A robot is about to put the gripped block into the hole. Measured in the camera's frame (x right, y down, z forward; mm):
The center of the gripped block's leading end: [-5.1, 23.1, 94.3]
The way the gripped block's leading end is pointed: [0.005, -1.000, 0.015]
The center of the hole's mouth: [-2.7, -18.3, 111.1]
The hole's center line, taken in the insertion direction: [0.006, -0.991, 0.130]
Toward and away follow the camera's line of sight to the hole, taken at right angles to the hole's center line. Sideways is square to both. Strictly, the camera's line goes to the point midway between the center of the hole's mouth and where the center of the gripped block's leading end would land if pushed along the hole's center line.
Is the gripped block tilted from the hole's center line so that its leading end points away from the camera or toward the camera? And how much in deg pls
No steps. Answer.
7° toward
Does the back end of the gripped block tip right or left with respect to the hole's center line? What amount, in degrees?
0°
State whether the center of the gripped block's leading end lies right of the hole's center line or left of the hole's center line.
Left
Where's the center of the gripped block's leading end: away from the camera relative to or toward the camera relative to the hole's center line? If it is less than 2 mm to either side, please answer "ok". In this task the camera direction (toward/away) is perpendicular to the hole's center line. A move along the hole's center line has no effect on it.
Toward
